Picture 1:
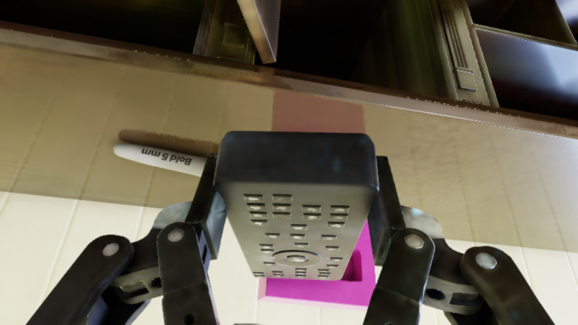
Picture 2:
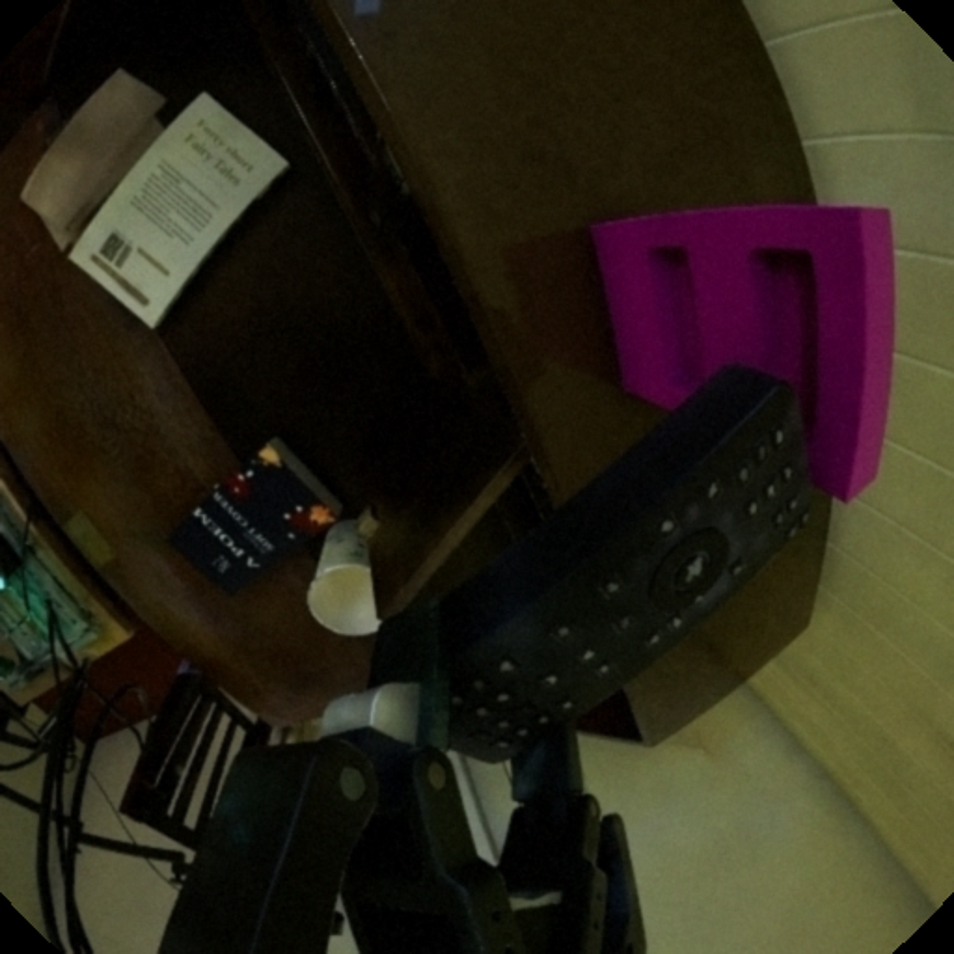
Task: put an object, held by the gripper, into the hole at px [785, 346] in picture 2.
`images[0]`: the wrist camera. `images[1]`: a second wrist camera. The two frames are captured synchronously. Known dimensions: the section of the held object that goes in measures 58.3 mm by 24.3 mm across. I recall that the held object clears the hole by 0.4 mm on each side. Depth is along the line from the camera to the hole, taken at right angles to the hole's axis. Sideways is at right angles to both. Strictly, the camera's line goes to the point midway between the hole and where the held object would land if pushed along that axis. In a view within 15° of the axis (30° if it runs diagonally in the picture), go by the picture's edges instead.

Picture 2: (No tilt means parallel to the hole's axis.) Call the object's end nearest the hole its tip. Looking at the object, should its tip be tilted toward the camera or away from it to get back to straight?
away
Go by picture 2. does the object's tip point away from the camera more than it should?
no
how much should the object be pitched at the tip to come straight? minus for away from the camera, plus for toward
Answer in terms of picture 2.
-14°
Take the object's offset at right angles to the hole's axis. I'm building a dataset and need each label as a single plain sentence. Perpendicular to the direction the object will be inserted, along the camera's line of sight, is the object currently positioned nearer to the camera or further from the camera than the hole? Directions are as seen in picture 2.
It is positioned further from the camera.
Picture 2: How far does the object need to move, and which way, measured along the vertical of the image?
24 mm toward the top
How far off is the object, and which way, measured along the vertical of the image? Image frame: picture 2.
24 mm toward the bottom
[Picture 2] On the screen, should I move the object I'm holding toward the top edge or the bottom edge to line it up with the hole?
top
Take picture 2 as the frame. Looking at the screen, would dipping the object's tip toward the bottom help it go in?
Yes
